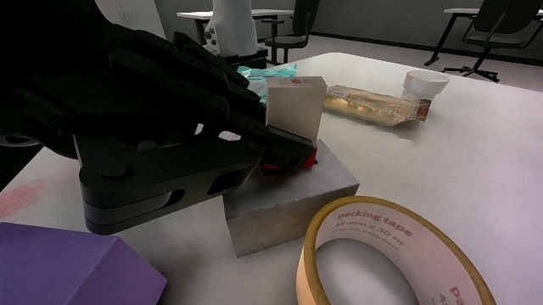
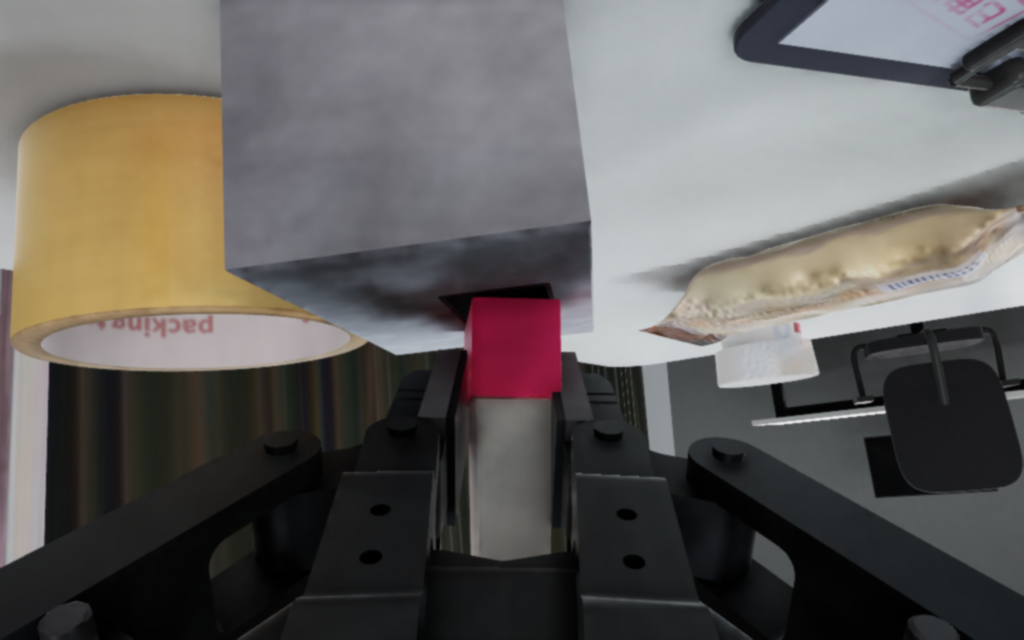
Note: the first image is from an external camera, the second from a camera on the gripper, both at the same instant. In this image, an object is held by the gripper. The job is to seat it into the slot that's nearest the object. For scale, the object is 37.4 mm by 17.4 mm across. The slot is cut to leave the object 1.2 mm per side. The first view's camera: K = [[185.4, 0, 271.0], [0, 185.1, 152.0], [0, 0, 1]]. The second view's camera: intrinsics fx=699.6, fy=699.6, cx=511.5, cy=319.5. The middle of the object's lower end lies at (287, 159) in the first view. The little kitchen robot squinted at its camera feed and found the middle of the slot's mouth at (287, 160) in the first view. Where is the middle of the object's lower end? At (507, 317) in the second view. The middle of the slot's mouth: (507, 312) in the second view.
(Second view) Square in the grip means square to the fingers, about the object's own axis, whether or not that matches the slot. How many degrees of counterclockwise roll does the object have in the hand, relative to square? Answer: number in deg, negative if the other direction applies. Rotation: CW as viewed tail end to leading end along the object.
-6
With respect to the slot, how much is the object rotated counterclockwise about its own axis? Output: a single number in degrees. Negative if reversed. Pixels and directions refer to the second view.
-13
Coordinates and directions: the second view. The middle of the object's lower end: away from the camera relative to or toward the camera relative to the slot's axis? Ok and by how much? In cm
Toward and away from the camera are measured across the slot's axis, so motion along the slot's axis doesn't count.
0.02 cm toward
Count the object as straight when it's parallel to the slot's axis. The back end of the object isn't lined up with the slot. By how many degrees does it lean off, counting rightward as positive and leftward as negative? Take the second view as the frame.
-6°
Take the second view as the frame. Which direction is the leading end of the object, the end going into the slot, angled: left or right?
right
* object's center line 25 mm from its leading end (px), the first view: (290, 134)
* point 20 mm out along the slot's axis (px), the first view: (288, 139)
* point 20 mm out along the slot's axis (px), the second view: (516, 402)
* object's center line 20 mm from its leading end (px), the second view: (507, 407)
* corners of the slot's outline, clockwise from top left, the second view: (444, 298), (545, 285), (556, 323), (478, 332)
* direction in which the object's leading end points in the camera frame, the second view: [0.00, -0.98, 0.20]
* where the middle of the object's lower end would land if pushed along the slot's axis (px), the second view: (506, 311)
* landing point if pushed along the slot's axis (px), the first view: (287, 160)
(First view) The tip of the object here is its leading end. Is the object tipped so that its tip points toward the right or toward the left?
Its tip points toward the left.
